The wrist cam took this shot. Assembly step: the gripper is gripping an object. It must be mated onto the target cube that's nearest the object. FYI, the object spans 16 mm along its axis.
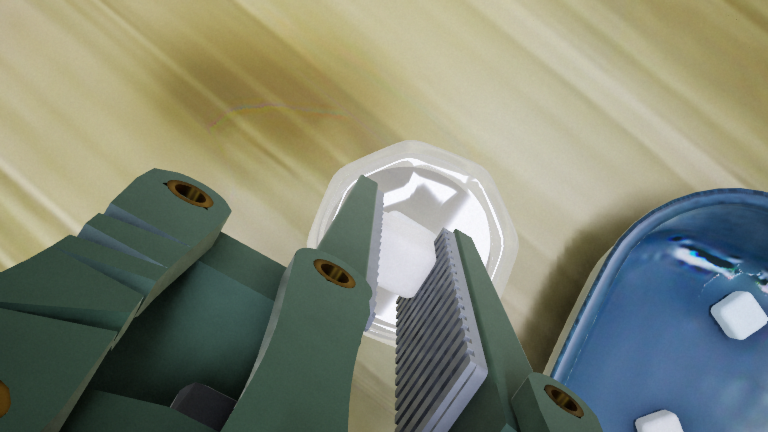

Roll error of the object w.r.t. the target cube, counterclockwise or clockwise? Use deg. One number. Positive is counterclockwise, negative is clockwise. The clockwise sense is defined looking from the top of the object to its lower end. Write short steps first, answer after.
Across its lower end, its midline runs from x=366, y=227 to x=423, y=256
Matched to the target cube, that would run from x=367, y=225 to x=422, y=258
So it's rolled about 5° counterclockwise
=> 5

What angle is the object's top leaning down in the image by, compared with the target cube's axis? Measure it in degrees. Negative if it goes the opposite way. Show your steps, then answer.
Lower end at x=395, y=242
10 mm back along its center line: x=394, y=256
If it were straight, that would be at x=395, y=240
The difference has a component of 15.8 px down in the image
At about 4.45 px/mm, that's 15.8 / 4.45 = 3.6 mm
Its top leans asin(3.6 / 10) = 21° that way, so its lower end points up in the image
=> 21

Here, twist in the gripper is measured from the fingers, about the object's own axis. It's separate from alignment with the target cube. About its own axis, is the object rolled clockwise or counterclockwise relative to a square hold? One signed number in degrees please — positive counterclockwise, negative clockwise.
3

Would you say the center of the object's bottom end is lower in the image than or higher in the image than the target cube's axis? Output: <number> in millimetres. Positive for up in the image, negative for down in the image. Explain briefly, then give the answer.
Lower end at x=395, y=242, target cube at x=401, y=246
Gap along the axis ≈ 26.1 mm
Pushed straight on, it lands at x=394, y=245
Its miss has a component of 1.1 px up in the image
Scale that way ≈ 3.62 px/mm
Offset = 1.1 / 3.62 = 0.3 mm
=> 0.3
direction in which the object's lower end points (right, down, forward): [0.03, -0.29, 0.96]
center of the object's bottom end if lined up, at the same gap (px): x=403, y=243
